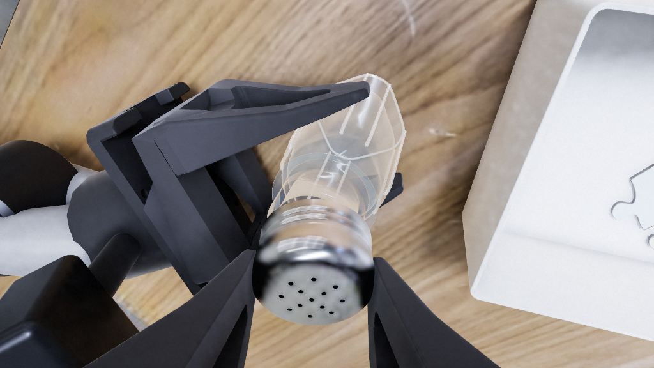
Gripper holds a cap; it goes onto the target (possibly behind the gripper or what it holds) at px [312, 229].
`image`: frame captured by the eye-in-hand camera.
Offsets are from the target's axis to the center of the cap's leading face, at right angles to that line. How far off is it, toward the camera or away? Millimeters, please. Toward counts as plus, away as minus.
+0.9 mm

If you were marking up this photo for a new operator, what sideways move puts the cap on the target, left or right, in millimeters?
Left, 2.3 mm

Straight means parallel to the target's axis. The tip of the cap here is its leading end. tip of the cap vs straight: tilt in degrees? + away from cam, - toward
-4°

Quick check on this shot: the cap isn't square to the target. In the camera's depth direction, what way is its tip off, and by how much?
Toward the camera, 4°

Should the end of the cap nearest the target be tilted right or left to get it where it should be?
right
